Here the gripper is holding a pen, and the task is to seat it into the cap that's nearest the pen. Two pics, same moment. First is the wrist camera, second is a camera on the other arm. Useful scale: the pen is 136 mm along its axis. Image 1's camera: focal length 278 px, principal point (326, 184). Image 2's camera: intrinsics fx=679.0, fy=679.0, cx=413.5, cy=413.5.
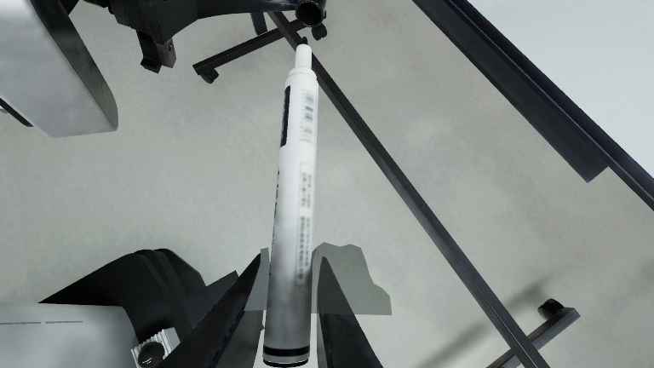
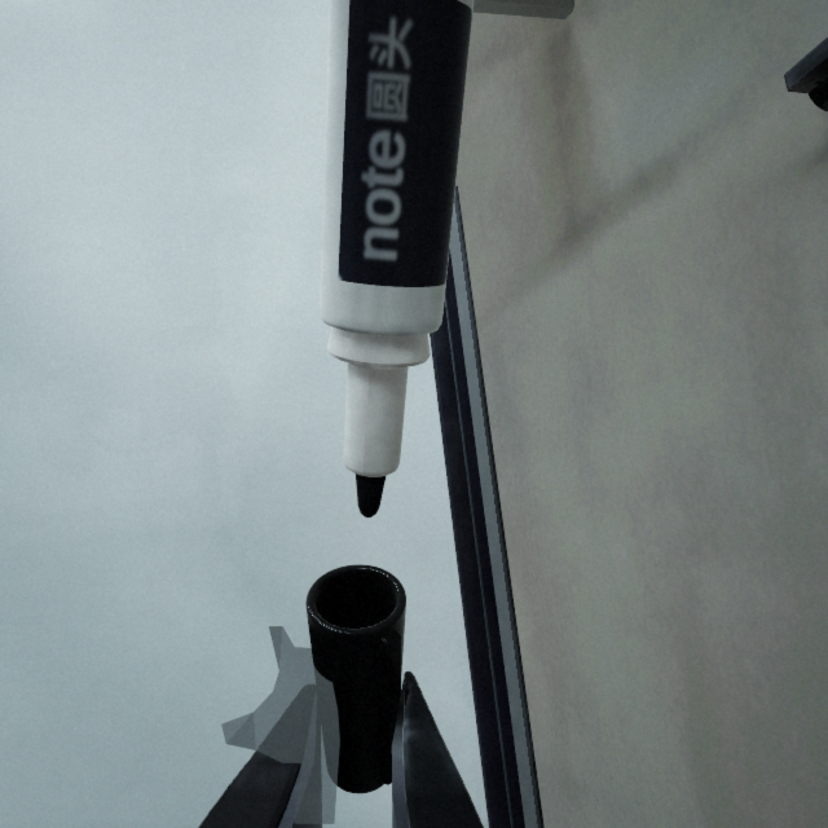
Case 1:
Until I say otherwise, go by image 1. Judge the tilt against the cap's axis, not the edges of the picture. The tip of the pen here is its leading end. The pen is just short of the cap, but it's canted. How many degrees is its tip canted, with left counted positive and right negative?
+9°
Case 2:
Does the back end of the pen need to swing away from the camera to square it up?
No
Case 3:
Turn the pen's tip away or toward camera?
away
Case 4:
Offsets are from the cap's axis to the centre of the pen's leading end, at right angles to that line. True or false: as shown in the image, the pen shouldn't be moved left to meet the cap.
False
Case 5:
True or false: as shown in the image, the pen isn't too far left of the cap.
True
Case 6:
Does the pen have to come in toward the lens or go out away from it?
in
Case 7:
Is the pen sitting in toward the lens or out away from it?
out
